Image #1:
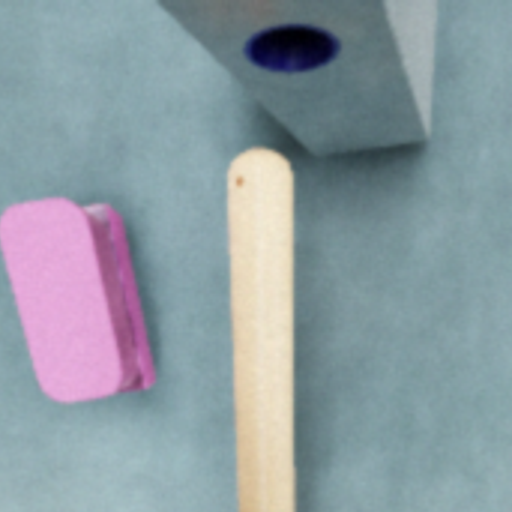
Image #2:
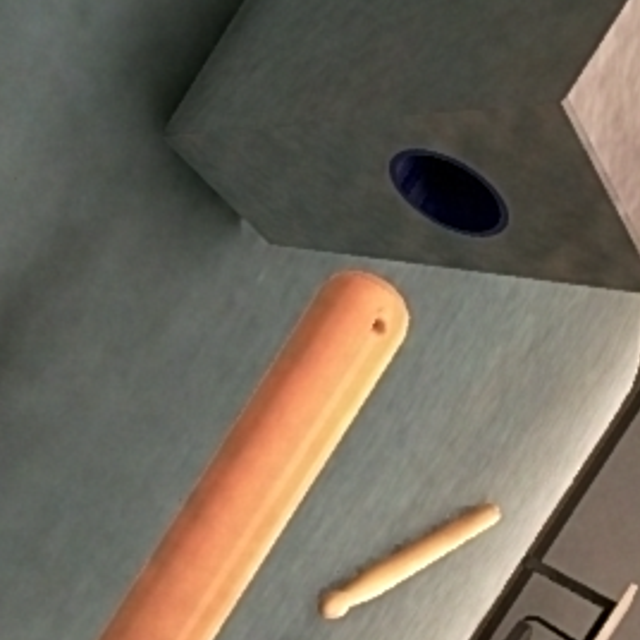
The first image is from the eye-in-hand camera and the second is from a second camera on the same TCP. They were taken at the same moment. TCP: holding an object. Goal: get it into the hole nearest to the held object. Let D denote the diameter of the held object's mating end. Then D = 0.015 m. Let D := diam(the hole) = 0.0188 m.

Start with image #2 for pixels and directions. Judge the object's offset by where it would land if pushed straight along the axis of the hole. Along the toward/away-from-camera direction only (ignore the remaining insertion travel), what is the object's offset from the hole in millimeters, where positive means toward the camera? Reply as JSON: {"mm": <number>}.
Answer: {"mm": 7.9}

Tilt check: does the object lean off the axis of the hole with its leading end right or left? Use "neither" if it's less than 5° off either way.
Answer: neither
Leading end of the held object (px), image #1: (259, 152)
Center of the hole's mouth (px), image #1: (292, 50)
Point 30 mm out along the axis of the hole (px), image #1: (293, 199)
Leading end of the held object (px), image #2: (379, 284)
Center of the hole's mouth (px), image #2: (447, 195)
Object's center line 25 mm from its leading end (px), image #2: (291, 423)
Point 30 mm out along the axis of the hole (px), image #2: (347, 352)
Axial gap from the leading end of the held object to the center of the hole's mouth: 20.6 mm
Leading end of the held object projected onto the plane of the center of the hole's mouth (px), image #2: (453, 168)
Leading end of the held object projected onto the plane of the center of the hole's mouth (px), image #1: (257, 45)

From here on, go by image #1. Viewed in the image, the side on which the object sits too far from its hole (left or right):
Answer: Left

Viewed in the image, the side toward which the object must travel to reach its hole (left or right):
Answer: Right
